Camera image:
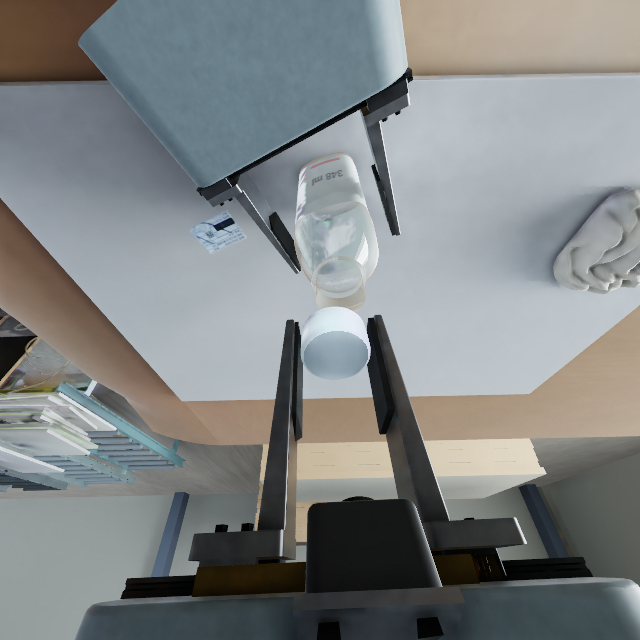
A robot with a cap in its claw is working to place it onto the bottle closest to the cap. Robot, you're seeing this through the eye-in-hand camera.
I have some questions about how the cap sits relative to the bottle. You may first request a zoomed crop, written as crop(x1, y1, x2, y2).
crop(280, 270, 400, 390)
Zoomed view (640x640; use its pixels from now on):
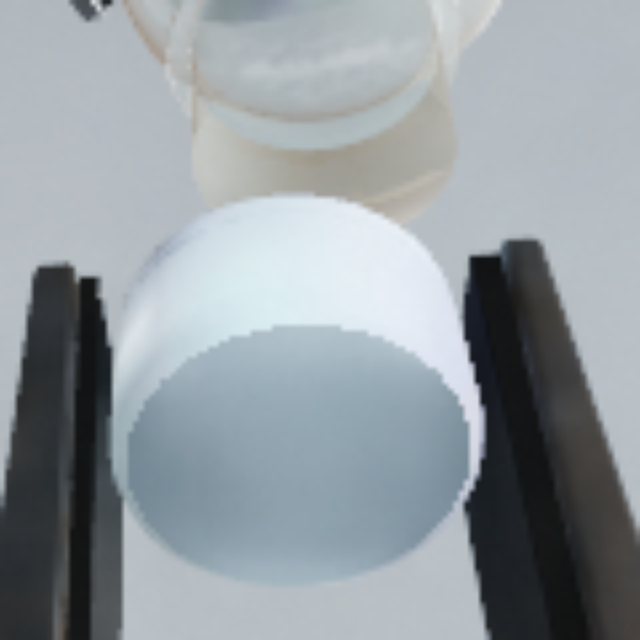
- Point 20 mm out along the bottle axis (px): x=337, y=281
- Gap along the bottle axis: 29 mm
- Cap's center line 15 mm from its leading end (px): x=295, y=427
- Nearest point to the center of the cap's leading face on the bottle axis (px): x=343, y=341
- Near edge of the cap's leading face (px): x=270, y=195
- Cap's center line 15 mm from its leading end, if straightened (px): x=293, y=452
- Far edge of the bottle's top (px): x=330, y=248
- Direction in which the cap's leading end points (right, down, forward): [-0.02, -0.56, 0.83]

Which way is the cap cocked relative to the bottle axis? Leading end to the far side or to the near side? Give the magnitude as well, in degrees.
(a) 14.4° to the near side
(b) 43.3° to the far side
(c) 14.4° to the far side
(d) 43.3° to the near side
c

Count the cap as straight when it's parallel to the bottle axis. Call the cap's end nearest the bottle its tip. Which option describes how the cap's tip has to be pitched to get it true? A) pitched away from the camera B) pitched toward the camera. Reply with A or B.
B

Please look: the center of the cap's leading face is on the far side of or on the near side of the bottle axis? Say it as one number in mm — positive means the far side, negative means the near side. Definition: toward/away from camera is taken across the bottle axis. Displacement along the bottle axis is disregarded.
-1

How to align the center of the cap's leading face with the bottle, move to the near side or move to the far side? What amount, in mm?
1 mm to the far side
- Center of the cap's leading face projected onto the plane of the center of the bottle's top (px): x=274, y=157
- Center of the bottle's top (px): x=324, y=159
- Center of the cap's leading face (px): x=285, y=339
